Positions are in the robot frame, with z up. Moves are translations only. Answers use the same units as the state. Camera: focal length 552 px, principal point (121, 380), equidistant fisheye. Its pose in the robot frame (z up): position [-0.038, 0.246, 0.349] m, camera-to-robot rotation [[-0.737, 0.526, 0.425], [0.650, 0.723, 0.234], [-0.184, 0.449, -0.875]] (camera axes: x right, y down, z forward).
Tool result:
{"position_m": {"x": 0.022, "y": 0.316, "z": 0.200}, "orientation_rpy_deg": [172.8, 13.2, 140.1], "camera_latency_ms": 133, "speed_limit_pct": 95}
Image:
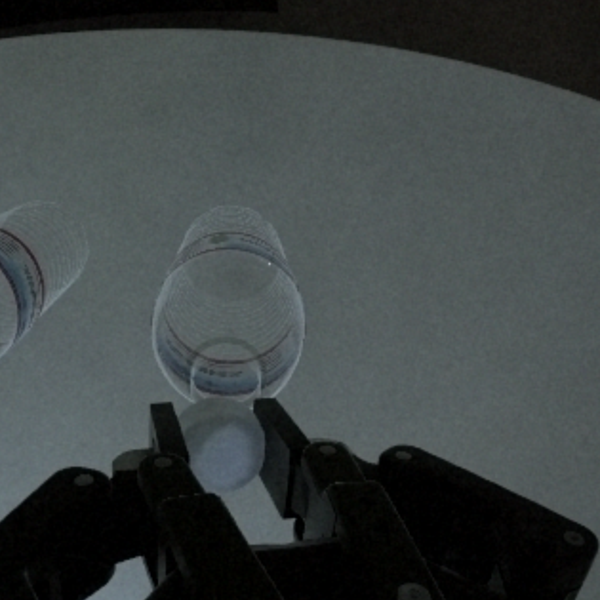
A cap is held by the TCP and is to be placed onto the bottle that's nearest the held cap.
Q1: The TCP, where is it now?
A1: {"x": 0.022, "y": 0.316, "z": 0.200}

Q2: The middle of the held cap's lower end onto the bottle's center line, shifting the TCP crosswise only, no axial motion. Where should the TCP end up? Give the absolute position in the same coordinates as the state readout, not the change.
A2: {"x": 0.013, "y": 0.309, "z": 0.200}

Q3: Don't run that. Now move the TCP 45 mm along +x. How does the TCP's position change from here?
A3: {"x": 0.045, "y": 0.000, "z": 0.000}

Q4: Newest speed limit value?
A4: 95%
